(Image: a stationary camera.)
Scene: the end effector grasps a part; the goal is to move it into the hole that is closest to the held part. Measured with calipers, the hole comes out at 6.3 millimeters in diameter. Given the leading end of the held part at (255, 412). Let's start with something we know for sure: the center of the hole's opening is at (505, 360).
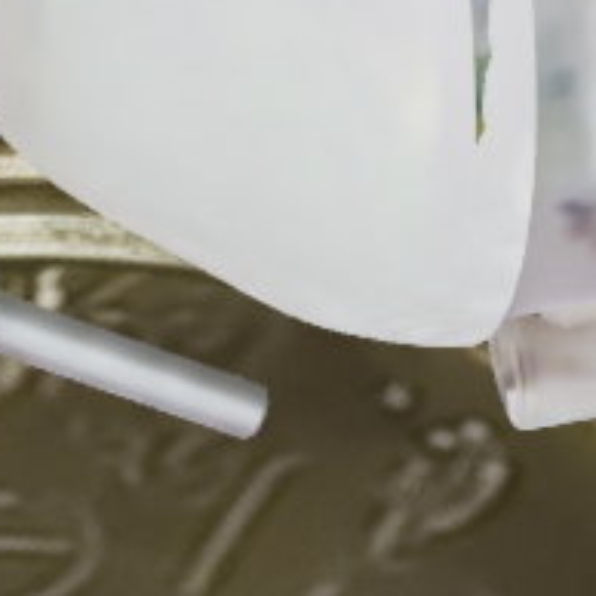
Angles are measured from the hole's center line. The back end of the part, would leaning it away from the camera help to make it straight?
Yes

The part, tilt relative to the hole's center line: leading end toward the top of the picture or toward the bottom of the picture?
down

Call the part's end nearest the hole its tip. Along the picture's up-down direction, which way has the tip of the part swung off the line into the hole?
Downward

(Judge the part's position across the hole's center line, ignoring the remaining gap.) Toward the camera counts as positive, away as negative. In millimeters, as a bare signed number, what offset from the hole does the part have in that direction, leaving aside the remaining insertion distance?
8.9
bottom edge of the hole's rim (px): (511, 391)
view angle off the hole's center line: 78°
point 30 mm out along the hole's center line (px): (228, 413)
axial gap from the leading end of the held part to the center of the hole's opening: 28.6 mm
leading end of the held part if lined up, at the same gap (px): (240, 410)
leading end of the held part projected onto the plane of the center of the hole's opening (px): (523, 361)
